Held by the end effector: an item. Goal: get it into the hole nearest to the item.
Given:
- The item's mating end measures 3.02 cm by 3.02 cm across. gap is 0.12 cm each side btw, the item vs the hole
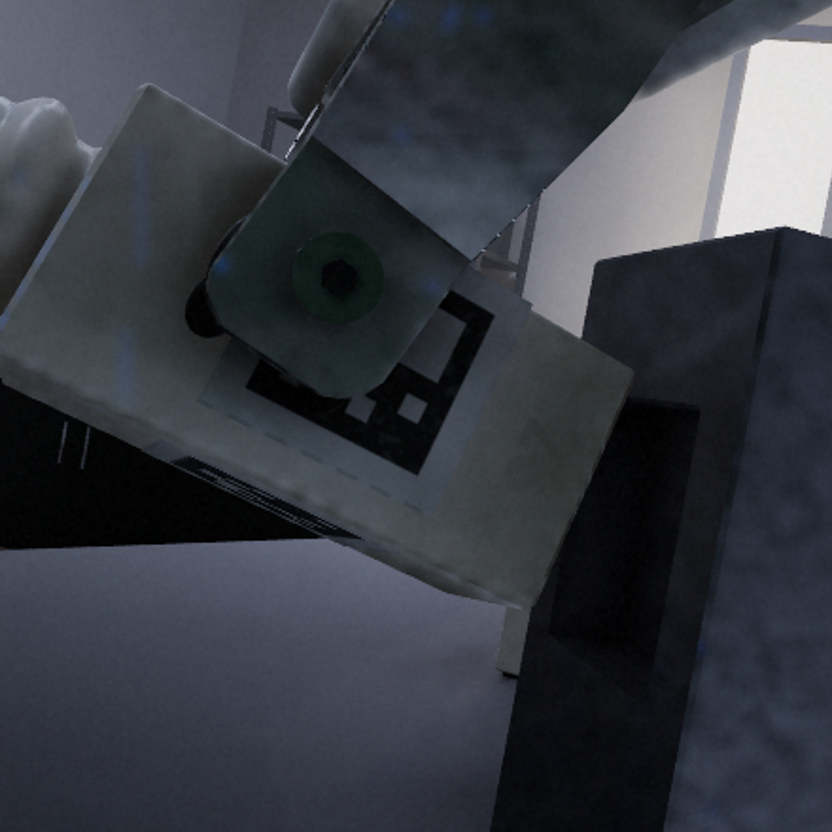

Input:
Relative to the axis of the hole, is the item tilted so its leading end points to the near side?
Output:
No
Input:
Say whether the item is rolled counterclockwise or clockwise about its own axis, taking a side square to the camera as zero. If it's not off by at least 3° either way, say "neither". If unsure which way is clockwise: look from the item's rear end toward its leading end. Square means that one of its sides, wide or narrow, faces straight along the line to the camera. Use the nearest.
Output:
Counterclockwise
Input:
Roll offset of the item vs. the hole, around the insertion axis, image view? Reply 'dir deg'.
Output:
ccw 9
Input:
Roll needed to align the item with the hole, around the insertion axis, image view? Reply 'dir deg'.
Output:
cw 9
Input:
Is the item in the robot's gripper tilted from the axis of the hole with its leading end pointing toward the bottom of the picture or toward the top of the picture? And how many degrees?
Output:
Down, 18°
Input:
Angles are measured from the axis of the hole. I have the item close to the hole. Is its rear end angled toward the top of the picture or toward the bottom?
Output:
Top
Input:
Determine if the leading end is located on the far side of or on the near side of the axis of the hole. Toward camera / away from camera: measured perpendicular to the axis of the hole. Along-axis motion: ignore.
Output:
Far side
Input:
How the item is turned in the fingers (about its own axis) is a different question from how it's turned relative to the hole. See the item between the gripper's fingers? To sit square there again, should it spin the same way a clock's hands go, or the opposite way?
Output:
It should spin the same way as a clock's hands, by 9°.
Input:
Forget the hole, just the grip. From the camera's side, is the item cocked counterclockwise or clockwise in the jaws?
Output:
counterclockwise
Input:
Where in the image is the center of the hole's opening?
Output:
(616, 532)
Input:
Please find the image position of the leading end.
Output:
(538, 491)
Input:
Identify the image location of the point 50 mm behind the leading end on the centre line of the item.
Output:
(149, 286)
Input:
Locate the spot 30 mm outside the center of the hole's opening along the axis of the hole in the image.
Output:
(365, 495)
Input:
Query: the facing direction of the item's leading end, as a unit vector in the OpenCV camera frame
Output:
[0.81, 0.45, 0.36]
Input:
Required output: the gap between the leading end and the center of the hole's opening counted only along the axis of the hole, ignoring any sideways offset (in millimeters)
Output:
7.5 mm
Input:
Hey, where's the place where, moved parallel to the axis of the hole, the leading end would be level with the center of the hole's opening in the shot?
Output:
(593, 500)
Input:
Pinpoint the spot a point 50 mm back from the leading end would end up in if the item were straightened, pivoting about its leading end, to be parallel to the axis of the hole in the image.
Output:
(101, 422)
